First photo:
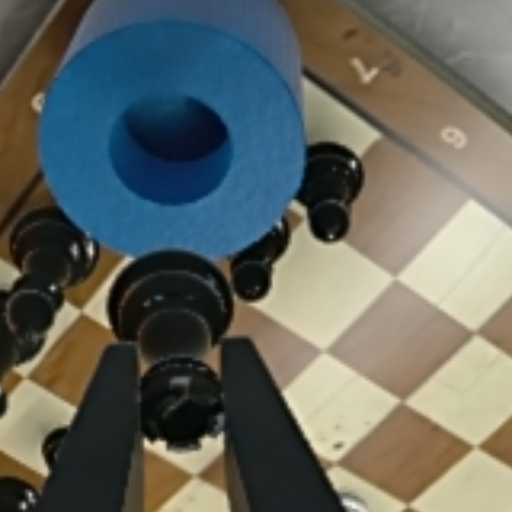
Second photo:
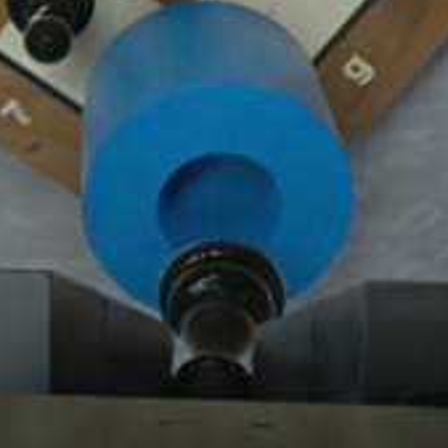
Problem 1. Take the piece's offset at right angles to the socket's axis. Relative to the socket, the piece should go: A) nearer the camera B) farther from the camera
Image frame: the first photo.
A
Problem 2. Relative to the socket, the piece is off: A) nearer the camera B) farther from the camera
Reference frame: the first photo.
B
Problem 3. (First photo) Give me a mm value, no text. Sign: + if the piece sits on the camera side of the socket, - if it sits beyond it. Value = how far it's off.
-6.1
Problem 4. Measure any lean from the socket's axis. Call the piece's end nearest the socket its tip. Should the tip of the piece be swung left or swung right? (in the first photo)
It should be swung right.
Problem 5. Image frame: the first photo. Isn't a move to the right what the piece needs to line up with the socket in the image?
No
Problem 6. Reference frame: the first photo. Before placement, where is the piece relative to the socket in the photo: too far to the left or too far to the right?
It's too far to the right.
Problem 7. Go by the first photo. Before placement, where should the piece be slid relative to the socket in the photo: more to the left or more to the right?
It should be slid more to the left.
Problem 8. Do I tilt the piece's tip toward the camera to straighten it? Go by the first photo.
Yes.
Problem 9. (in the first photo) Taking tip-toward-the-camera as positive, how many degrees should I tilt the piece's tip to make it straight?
3.9 degrees
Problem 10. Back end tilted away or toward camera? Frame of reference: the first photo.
toward
